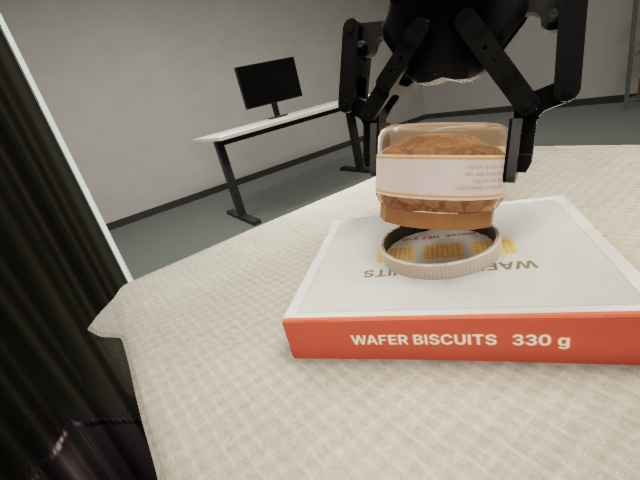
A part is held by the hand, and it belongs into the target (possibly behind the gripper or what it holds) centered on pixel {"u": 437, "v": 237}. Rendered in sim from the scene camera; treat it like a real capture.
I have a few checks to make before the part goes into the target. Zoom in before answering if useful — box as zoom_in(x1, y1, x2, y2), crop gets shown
zoom_in(300, 80, 550, 330)
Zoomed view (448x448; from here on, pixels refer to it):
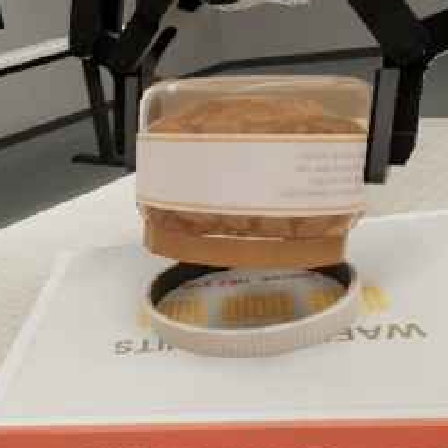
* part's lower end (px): (240, 249)
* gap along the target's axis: 14.0 mm
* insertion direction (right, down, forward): [0.22, 0.90, 0.38]
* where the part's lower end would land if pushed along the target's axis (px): (244, 281)
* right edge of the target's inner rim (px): (351, 271)
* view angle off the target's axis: 65°
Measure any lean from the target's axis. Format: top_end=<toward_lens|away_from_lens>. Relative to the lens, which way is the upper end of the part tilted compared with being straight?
top_end=away_from_lens
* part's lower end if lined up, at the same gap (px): (242, 250)
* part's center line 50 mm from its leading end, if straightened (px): (226, 124)
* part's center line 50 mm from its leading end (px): (251, 119)
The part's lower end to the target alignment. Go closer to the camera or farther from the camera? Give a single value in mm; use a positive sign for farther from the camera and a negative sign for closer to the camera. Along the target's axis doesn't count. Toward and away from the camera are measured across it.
-0.9
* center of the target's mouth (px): (245, 282)
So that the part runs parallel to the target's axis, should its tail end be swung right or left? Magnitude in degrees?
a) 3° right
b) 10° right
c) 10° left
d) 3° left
c
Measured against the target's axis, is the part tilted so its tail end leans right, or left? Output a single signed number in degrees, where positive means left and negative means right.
-10
